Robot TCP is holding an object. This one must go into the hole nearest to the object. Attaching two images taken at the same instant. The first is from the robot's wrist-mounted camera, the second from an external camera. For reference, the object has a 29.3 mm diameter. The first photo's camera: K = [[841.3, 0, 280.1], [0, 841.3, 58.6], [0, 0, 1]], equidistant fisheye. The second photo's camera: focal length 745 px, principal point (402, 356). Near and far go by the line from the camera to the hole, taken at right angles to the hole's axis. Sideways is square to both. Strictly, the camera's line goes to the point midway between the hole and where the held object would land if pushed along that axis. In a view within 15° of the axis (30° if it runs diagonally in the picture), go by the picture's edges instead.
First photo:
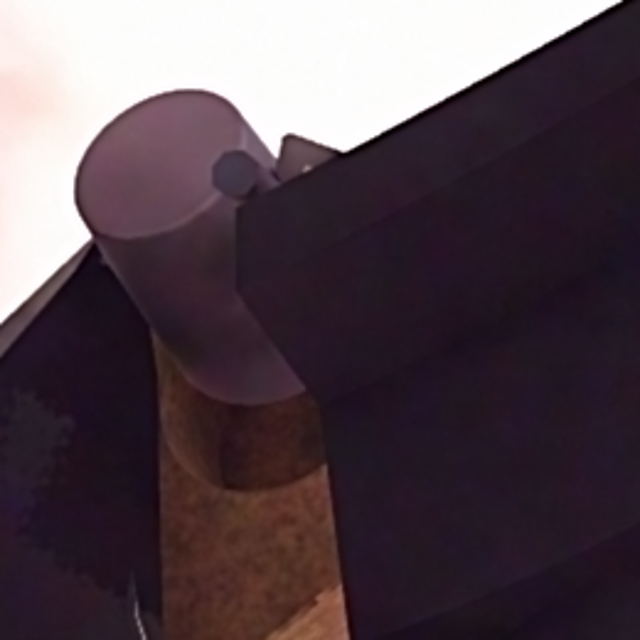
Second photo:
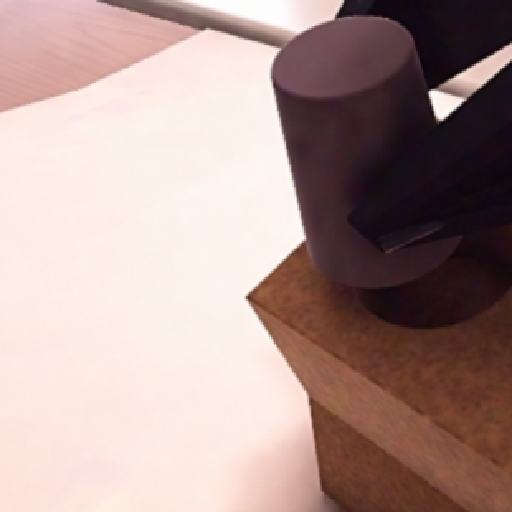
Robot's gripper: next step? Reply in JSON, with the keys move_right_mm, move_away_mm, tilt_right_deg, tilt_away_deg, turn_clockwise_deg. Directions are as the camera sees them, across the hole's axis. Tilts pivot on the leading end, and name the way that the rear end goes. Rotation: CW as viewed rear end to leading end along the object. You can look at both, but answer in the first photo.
{"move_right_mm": -6.8, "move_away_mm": -4.5, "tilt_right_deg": 0, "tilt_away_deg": 4, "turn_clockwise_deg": 0}
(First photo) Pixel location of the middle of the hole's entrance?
(264, 383)
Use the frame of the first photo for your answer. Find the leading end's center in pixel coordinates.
(264, 309)
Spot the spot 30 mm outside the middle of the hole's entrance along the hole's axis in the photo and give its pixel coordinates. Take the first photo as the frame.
(164, 267)
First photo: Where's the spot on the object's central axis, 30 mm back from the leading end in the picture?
(172, 183)
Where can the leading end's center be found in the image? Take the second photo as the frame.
(384, 227)
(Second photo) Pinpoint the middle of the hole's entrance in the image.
(435, 256)
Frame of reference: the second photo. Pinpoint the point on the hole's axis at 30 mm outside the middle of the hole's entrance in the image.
(400, 129)
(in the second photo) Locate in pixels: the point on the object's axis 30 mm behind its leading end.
(348, 83)
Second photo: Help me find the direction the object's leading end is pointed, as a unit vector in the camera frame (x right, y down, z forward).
[0.17, 0.59, 0.79]
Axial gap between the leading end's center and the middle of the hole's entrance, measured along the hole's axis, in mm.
7.7 mm
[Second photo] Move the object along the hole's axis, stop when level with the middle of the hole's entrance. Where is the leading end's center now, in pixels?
(394, 255)
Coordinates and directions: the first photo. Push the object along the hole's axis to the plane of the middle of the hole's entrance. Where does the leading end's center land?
(285, 335)
